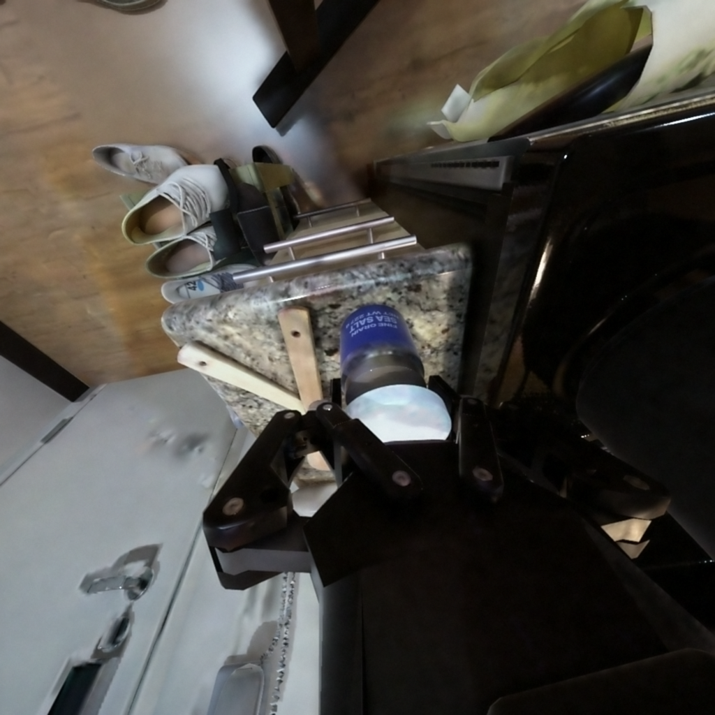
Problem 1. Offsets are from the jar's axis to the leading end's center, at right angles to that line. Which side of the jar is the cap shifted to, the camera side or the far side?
The camera side, 4 mm.

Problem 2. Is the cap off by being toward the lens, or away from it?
Toward the lens, 4 mm.
